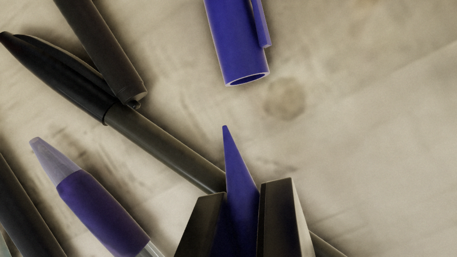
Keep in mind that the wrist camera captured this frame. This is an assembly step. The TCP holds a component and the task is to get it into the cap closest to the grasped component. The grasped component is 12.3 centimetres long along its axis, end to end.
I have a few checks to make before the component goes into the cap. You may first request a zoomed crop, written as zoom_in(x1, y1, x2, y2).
zoom_in(110, 17, 350, 257)
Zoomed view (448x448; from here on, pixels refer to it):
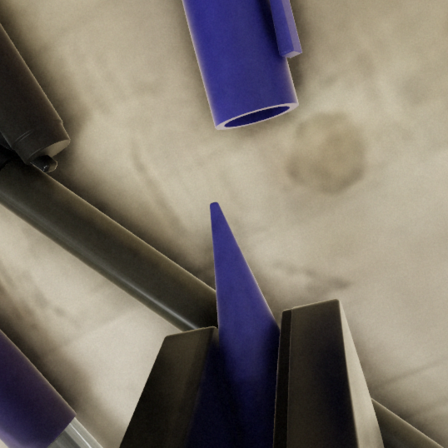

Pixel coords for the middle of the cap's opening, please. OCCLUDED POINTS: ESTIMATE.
[256, 117]

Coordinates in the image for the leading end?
[213, 202]

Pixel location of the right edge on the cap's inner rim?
[290, 107]

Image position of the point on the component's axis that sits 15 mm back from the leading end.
[245, 323]

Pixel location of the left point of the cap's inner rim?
[223, 126]

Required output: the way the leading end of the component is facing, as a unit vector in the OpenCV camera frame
[-0.26, -0.96, 0.08]

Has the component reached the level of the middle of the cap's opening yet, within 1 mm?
no

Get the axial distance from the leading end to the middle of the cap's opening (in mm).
9.8

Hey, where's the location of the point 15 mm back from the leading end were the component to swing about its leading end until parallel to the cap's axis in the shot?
[245, 320]

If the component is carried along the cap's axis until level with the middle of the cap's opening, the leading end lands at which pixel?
[192, 124]

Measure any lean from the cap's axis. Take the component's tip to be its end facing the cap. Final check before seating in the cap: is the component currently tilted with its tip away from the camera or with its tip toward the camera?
It is tilted with its tip 6° away from the camera.

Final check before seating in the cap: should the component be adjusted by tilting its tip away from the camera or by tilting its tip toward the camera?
It should be adjusted by tilting its tip 6° toward the camera.

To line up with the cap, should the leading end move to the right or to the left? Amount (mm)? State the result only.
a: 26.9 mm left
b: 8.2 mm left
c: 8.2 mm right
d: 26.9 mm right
c

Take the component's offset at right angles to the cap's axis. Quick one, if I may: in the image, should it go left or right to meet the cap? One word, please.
right

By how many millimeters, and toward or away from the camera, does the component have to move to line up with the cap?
8.1 mm away from the camera.

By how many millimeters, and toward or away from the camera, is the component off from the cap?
8.1 mm toward the camera.
